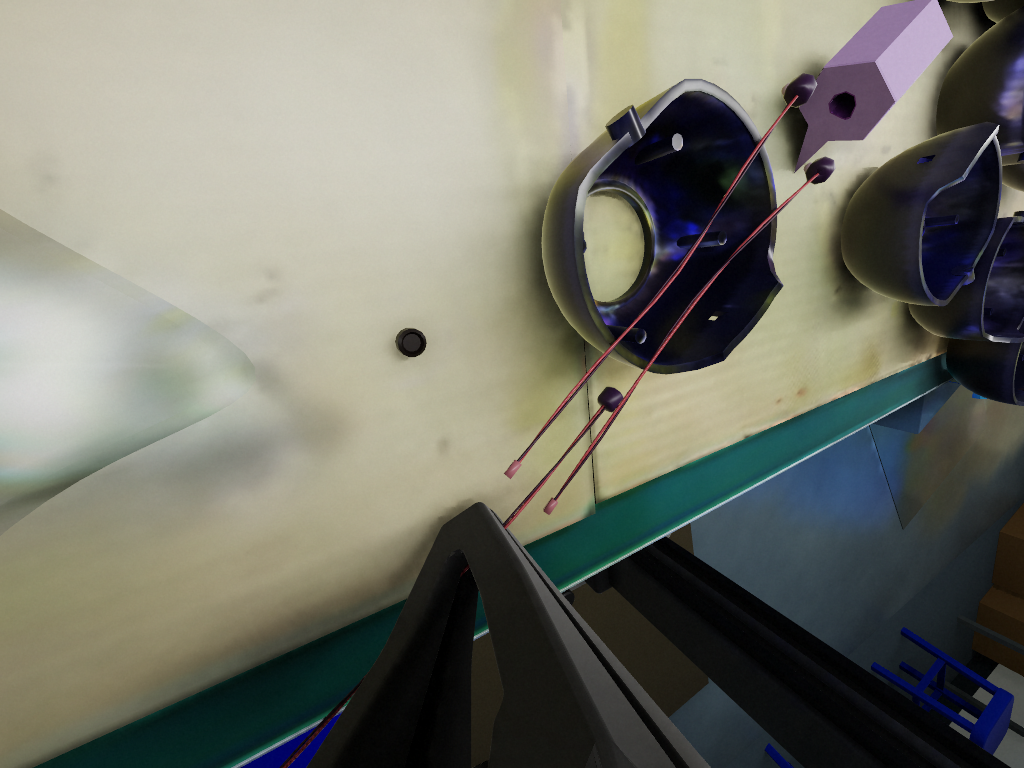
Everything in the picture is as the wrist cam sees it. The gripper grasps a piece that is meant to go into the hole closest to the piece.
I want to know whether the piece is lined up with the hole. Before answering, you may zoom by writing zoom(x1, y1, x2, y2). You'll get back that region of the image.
zoom(494, 0, 1024, 530)
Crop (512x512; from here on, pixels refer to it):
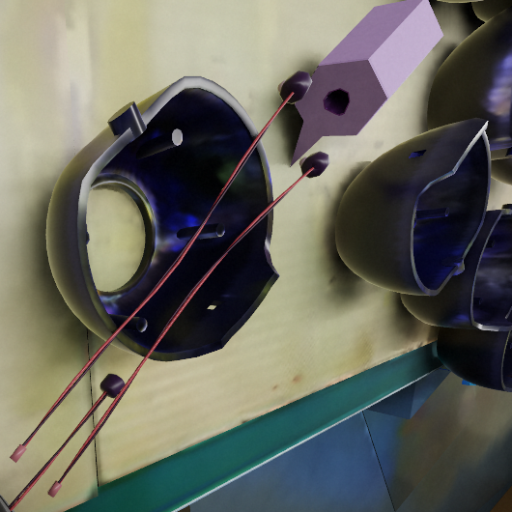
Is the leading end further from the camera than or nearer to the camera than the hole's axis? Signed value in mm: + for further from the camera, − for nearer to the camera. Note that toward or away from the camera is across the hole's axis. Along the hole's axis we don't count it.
4.3
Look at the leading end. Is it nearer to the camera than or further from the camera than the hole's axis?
further
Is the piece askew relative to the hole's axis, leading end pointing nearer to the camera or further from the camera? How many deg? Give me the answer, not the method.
1° nearer
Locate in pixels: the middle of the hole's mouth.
[337, 101]
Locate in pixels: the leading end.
[118, 379]
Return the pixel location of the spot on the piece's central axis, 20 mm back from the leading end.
[72, 431]
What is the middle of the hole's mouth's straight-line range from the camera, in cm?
19.4 cm
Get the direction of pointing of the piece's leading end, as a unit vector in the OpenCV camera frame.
[0.67, -0.71, 0.18]
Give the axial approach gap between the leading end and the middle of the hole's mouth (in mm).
122.5
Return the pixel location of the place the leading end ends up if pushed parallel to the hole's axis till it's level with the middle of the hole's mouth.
[346, 124]
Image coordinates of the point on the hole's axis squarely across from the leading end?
[102, 358]
